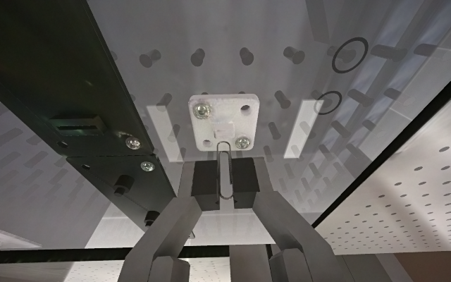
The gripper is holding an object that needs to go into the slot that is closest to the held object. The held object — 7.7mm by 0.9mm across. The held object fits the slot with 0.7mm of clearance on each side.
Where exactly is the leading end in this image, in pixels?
(223, 141)

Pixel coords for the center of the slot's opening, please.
(224, 134)

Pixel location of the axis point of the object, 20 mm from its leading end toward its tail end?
(224, 169)

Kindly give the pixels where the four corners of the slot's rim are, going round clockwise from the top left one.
(216, 132), (232, 132), (232, 135), (216, 135)

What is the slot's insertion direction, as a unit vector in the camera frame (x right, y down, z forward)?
[-0.02, -0.65, 0.76]

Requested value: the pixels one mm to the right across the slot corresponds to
1.7

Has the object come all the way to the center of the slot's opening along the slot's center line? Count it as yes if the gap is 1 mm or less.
no

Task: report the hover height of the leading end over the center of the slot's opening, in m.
0.0056

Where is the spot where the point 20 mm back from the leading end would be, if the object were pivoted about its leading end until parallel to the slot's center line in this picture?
(223, 169)

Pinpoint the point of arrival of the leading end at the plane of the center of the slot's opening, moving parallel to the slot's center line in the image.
(223, 135)

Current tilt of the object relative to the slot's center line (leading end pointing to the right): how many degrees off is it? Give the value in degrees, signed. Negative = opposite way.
-1

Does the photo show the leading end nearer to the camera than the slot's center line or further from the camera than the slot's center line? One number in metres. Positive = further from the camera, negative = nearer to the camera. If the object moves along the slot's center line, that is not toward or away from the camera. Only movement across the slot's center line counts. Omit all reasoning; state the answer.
0.0008

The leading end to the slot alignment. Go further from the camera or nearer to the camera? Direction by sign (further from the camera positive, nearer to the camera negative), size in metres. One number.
-0.0008

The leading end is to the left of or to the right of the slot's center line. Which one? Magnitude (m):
0.0005 m left

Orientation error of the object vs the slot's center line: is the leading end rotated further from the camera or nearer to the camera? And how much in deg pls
1 deg nearer
